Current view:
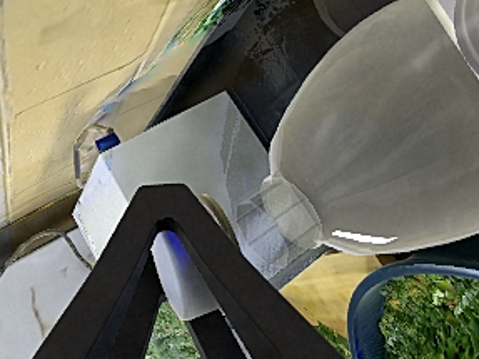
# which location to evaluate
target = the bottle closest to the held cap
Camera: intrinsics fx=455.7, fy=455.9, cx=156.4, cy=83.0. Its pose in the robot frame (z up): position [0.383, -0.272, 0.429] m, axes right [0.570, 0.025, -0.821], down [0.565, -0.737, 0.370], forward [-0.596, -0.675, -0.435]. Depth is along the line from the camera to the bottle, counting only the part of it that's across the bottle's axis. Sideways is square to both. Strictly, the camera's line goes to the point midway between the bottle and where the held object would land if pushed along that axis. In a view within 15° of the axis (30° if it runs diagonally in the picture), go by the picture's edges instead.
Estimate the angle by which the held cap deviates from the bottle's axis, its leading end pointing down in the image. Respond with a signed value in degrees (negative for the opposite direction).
14

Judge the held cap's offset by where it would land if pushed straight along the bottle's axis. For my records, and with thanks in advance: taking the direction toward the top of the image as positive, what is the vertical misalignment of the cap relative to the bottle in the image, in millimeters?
+3.0 mm

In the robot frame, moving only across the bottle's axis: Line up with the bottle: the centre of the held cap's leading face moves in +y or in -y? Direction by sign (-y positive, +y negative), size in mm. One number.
7.3

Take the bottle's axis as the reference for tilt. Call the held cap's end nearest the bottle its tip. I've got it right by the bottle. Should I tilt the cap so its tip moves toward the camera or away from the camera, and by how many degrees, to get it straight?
Tip away from the camera, 5°

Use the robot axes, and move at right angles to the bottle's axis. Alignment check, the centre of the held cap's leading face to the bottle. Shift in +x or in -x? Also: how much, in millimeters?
+x, 0.8 mm

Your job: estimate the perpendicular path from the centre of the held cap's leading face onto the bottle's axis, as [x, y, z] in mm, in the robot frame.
[0.8, -7.3, 0.0]

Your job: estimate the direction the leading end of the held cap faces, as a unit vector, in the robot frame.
[0.25, 0.01, -0.97]

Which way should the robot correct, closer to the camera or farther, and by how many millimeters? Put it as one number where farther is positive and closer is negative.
+6.7 mm

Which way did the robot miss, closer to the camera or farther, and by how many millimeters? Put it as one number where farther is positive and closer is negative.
-6.7 mm
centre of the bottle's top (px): (259, 234)
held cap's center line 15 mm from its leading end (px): (174, 264)
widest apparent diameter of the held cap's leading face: 118 px
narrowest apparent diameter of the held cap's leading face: 32 px
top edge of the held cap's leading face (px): (201, 196)
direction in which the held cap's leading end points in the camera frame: [0.94, -0.22, 0.26]
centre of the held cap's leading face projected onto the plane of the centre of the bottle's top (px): (261, 220)
